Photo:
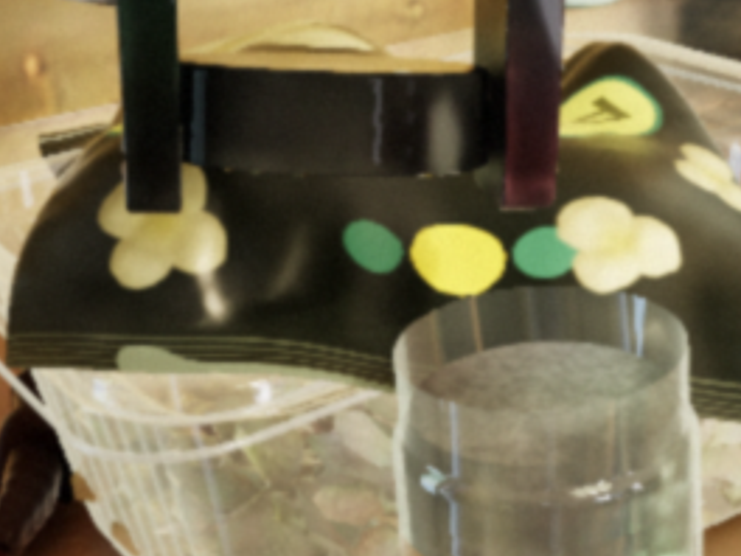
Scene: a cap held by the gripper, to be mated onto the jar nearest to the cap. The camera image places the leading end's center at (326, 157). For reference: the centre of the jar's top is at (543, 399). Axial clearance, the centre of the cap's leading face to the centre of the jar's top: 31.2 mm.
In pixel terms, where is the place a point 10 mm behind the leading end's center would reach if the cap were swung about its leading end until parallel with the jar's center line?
(318, 86)

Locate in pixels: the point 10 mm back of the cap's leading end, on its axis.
(328, 83)

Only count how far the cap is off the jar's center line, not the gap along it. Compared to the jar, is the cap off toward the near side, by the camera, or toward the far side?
Toward the far side, 17.1 mm.

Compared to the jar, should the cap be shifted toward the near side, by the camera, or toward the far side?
Toward the near side, 17.1 mm.

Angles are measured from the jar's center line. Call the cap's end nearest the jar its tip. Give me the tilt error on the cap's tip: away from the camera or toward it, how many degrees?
Toward the camera, 12°

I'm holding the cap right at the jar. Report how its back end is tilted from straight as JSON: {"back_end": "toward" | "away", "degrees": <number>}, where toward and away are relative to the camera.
{"back_end": "away", "degrees": 12}

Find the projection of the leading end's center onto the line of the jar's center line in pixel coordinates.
(530, 181)

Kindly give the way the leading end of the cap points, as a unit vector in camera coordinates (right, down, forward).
[-0.04, 0.98, 0.20]

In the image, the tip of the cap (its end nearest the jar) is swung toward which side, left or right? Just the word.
left

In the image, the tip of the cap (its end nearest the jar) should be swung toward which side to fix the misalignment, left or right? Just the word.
right

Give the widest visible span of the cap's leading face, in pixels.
326

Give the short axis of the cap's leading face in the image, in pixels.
37

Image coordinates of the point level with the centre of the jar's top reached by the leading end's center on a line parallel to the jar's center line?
(349, 361)

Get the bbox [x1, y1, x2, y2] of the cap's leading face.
[162, 139, 488, 177]

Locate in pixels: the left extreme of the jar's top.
(407, 410)

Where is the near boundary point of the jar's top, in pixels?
(556, 465)
